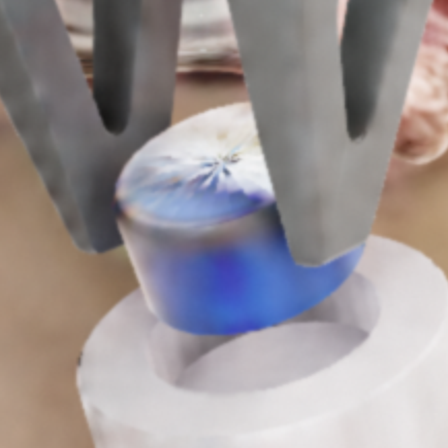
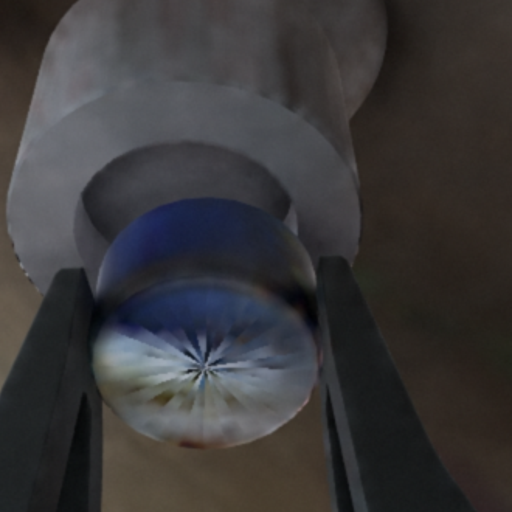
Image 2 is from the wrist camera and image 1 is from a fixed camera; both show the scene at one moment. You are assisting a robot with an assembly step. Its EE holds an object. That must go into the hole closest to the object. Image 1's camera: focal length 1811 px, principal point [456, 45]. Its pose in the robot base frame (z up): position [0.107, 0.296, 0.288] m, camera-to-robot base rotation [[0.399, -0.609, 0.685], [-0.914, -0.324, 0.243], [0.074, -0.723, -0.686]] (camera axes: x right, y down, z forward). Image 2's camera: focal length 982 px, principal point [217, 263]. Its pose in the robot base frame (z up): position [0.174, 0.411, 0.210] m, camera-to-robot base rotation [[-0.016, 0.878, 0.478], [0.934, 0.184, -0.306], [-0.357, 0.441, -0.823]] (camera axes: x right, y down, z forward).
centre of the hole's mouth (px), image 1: [263, 324]
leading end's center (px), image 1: [255, 260]
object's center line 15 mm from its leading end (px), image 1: [223, 168]
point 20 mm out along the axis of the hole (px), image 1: [231, 190]
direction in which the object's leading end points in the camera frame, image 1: [0.22, 0.84, 0.49]
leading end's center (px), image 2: [206, 292]
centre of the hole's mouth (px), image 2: [185, 233]
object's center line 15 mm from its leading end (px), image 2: [205, 361]
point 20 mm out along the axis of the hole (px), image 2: [181, 336]
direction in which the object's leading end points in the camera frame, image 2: [0.00, -0.56, 0.83]
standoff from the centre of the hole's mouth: 6.3 mm
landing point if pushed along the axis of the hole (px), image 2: [207, 261]
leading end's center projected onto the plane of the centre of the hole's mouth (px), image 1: [265, 301]
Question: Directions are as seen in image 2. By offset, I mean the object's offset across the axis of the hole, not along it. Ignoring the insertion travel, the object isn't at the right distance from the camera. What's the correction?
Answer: Bring it closer to the camera.
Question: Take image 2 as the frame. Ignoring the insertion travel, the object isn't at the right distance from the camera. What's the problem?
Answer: It's too far from the camera.
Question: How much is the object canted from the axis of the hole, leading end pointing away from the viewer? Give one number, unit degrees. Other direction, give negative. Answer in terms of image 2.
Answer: 8
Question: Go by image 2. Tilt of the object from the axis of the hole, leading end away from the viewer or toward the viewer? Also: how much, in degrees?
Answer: away, 8°
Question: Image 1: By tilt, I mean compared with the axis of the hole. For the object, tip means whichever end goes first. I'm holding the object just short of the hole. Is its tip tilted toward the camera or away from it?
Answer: Away from the camera.
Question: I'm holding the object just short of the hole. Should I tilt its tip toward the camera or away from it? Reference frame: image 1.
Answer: Toward the camera.
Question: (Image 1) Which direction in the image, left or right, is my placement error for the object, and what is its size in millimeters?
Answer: Right, 0.9 mm
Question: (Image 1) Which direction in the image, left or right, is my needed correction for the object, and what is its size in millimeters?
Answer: Left, 0.9 mm
